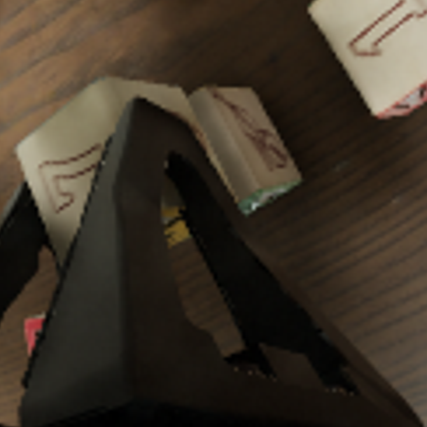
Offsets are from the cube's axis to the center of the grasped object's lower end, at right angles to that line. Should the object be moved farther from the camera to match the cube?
Yes
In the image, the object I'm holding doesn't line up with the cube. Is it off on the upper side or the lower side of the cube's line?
lower
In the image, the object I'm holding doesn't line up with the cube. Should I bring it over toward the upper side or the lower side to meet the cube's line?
upper
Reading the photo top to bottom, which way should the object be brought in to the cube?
Toward the top
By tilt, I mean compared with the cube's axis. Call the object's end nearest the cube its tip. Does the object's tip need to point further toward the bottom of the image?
No
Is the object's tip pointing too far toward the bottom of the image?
Yes
